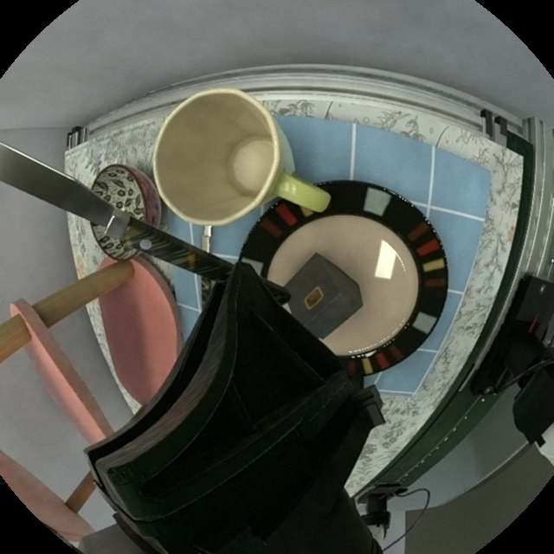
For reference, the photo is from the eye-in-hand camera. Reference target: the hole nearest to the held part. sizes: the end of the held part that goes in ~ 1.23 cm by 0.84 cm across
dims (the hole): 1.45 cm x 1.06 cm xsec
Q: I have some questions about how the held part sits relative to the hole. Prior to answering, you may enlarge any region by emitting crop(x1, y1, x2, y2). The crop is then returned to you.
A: crop(250, 260, 350, 360)
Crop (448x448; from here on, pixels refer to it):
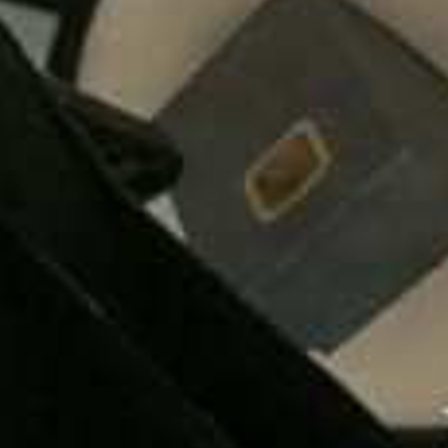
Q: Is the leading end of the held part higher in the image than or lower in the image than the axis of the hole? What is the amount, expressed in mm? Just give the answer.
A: Lower, 8.7 mm
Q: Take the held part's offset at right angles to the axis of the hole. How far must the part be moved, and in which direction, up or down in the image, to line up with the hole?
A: 8.7 mm up
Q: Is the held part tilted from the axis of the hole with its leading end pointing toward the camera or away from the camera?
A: Away
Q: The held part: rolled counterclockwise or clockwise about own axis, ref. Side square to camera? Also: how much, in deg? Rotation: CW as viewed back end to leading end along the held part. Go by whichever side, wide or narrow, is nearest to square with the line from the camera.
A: Clockwise, 34°
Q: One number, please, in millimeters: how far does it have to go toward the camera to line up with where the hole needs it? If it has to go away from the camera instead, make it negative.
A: -3.3 mm
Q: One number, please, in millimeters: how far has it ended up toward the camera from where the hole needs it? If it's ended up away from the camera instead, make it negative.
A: +3.3 mm
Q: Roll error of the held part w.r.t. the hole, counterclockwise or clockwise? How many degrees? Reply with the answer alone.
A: 0°
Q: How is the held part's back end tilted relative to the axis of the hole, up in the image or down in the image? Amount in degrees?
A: 0°
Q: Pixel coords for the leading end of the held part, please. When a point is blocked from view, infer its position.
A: [162, 173]
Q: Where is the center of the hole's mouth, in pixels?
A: [285, 171]
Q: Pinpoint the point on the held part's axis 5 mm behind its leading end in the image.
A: [143, 165]
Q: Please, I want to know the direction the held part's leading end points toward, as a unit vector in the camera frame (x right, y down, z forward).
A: [0.62, 0.31, 0.72]
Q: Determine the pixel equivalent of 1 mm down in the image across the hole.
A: 5.5
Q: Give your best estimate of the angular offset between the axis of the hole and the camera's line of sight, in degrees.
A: 46°
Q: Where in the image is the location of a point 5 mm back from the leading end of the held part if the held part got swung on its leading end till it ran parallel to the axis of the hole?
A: [139, 163]
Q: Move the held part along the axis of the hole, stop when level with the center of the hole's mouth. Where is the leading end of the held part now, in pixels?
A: [277, 221]
